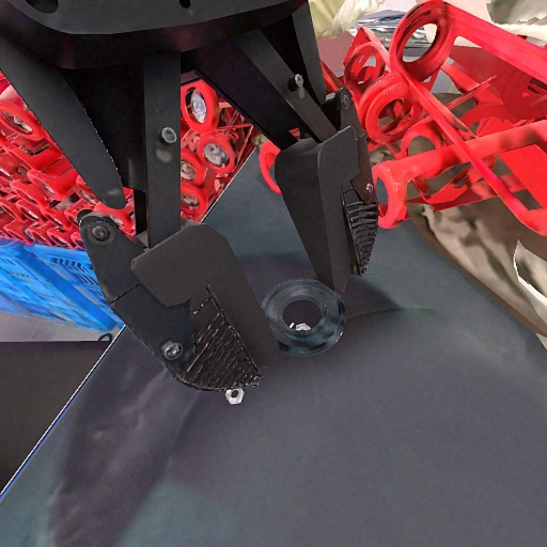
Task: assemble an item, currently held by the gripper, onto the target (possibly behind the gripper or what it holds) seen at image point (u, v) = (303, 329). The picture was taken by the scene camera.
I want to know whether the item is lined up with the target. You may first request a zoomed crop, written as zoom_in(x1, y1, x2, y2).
zoom_in(250, 270, 390, 410)
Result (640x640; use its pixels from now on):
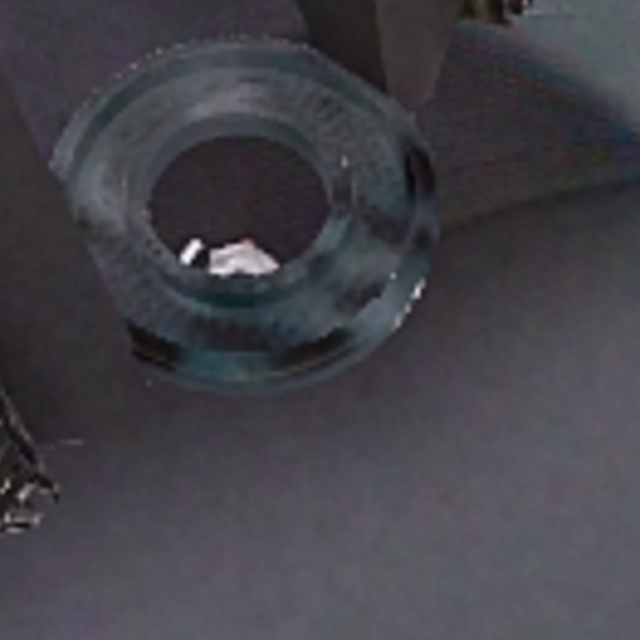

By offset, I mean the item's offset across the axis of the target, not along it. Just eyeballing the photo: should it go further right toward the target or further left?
It should go further right.

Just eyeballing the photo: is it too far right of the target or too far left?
It's too far left.

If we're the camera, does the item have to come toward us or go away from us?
toward us

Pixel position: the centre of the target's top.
[243, 272]

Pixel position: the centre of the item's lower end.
[238, 210]

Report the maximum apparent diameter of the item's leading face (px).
380

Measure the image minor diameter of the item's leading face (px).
333

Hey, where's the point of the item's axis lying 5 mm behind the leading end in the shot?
[236, 189]

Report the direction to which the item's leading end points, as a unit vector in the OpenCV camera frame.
[0.14, 0.65, 0.75]

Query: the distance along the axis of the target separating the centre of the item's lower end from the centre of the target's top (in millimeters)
12.1

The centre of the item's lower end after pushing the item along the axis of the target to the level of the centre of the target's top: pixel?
[236, 255]

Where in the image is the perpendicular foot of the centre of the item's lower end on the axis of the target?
[245, 228]

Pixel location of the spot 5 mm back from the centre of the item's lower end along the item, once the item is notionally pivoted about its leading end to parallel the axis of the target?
[239, 190]
